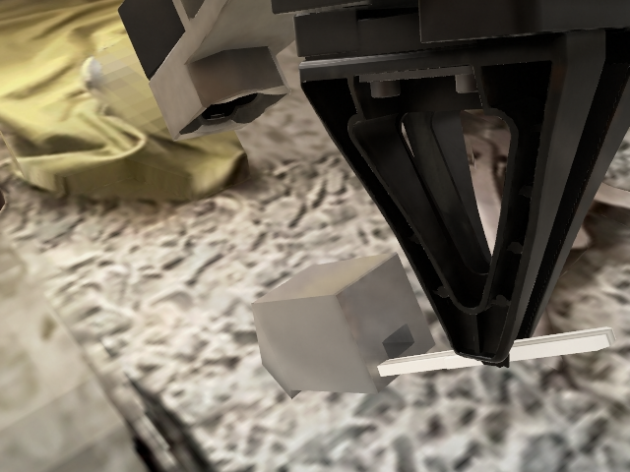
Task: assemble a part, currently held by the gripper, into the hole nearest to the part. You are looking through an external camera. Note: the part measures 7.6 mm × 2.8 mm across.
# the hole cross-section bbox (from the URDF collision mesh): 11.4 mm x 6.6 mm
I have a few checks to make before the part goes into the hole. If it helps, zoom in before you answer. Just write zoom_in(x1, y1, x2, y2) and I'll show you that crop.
zoom_in(290, 280, 480, 470)
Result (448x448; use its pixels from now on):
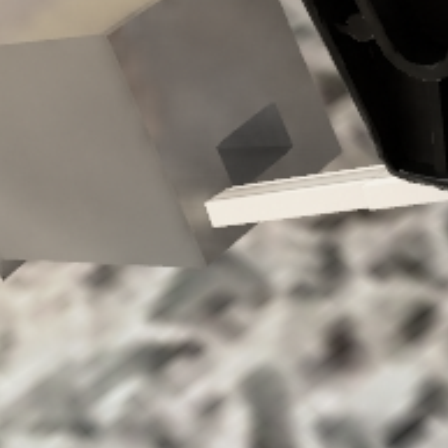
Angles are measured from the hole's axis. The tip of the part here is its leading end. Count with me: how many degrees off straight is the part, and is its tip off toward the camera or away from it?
5 degrees, toward the camera.
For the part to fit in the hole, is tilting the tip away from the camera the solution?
Yes
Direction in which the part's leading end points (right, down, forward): [-0.67, 0.22, 0.70]
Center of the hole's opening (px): (255, 146)
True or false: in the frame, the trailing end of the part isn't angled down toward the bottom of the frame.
True
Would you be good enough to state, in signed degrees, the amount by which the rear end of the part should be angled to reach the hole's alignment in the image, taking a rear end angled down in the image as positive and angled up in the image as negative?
+6°
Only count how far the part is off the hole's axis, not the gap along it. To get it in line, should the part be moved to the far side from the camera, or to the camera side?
To the far side from the camera, 8.0 mm.
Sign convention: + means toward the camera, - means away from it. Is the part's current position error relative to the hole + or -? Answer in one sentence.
The error is +.
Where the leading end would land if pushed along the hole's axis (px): (208, 207)
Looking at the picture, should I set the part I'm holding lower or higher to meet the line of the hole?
higher
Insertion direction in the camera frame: [-0.62, 0.13, 0.78]
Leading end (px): (219, 207)
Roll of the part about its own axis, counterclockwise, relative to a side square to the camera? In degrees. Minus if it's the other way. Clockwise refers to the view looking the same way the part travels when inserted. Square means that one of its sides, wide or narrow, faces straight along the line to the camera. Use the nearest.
17
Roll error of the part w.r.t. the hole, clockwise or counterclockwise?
Clockwise
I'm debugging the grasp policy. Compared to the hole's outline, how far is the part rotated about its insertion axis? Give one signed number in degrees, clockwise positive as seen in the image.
8°
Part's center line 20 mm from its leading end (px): (354, 188)
